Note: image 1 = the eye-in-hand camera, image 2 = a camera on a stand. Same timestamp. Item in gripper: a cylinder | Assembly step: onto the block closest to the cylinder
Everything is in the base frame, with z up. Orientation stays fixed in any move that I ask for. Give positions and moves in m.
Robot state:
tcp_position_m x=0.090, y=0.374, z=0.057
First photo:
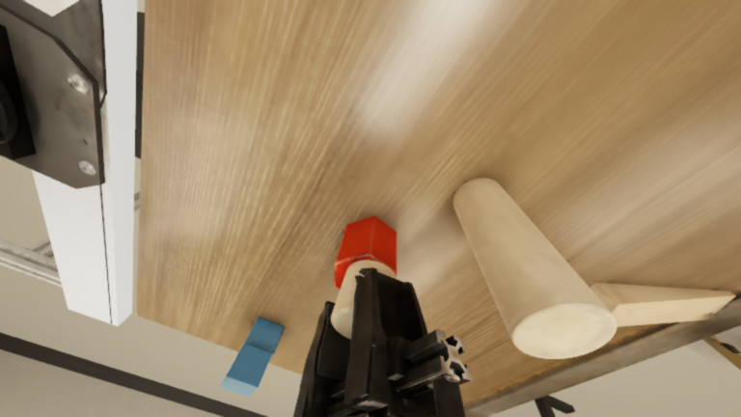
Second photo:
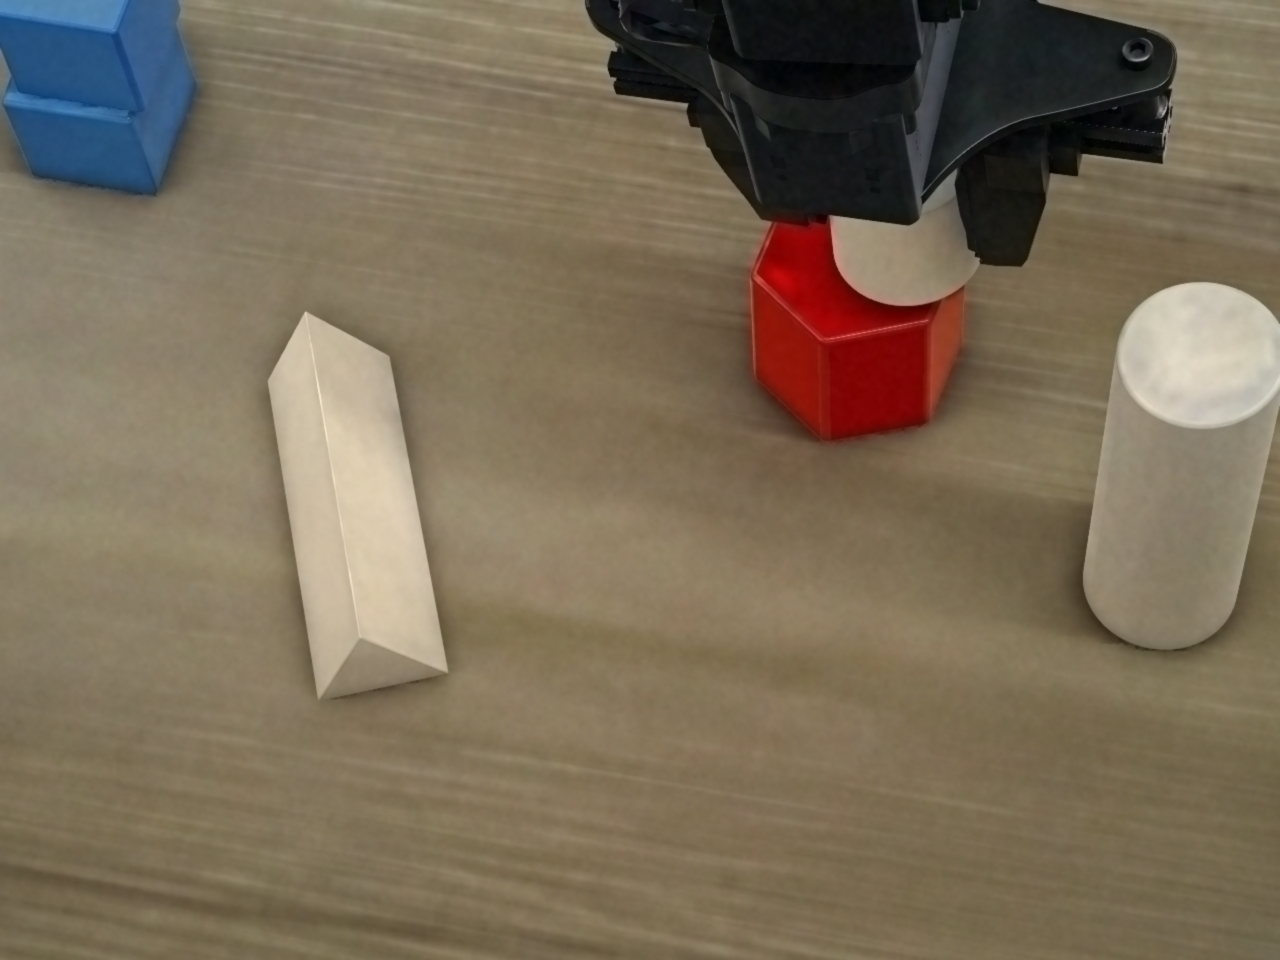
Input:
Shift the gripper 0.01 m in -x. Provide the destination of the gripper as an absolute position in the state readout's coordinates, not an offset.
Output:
x=0.080, y=0.374, z=0.057
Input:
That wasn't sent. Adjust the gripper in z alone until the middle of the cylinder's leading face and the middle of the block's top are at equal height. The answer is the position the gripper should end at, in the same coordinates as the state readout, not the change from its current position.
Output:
x=0.090, y=0.374, z=0.051
